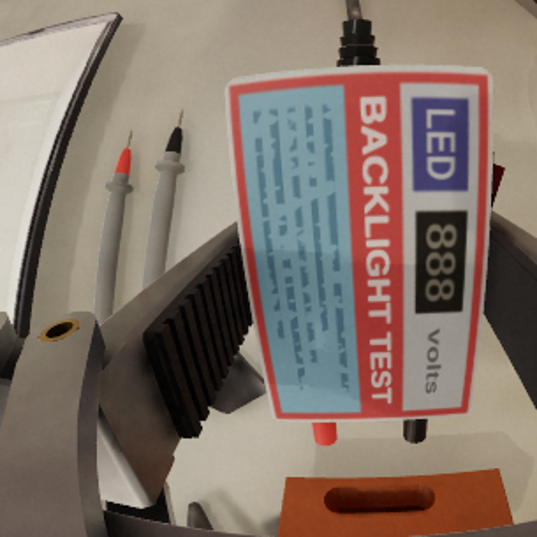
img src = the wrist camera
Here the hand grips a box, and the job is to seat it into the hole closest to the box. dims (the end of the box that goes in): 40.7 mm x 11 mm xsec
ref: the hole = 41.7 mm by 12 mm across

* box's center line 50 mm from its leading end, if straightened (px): (366, 314)
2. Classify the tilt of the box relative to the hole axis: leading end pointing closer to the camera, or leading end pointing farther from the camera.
closer
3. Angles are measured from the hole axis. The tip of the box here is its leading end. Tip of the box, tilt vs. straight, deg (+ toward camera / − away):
7°
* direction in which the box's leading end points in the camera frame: [0.03, 0.92, 0.39]
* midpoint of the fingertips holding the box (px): (365, 244)
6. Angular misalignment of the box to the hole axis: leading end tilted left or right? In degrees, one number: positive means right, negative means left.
1
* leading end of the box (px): (370, 437)
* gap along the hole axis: 28 mm
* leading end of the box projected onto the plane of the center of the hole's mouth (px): (371, 480)
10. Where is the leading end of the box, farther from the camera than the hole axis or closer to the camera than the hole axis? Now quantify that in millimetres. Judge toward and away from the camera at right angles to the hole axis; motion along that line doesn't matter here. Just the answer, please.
farther, 9 mm
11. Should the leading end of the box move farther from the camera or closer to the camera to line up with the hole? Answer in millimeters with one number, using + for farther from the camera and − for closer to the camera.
-9
